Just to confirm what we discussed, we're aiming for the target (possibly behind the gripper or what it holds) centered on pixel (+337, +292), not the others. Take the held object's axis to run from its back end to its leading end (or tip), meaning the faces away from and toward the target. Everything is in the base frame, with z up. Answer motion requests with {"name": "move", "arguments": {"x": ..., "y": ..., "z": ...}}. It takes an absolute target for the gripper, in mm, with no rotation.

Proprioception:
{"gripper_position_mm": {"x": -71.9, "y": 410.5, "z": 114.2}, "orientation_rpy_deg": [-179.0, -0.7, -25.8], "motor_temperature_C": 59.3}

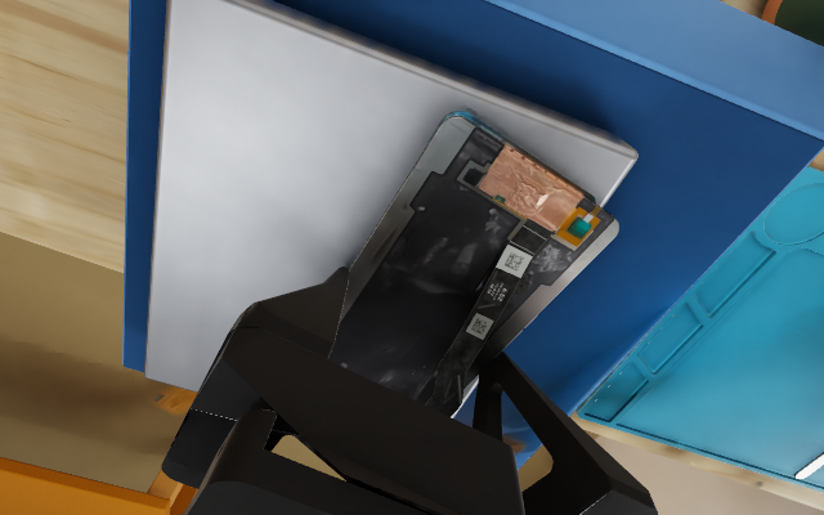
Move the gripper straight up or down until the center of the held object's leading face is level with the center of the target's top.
{"name": "move", "arguments": {"x": -71.9, "y": 410.5, "z": 111.0}}

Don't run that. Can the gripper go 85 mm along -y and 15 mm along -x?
{"name": "move", "arguments": {"x": -86.9, "y": 325.5, "z": 114.2}}
